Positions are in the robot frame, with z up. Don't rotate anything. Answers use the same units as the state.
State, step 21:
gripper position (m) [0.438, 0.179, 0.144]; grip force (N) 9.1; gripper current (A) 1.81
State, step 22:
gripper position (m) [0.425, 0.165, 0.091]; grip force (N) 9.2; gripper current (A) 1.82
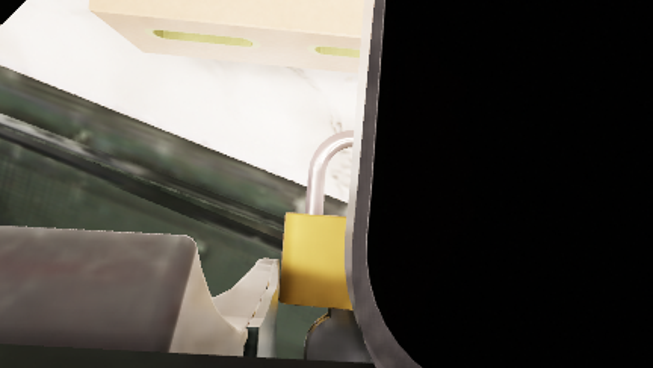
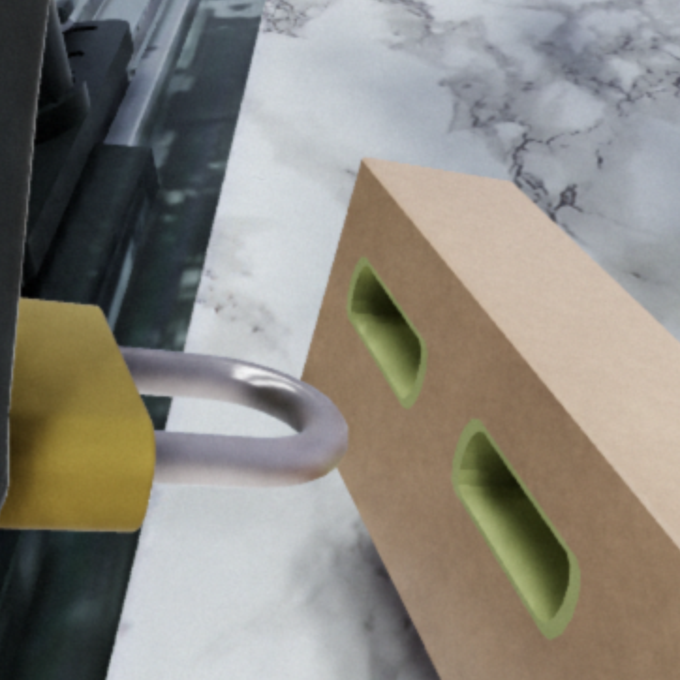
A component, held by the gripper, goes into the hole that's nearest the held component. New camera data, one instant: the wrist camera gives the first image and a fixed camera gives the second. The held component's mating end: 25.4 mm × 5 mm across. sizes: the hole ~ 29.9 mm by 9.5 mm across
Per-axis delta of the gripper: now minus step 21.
[-0.013, -0.014, -0.053]
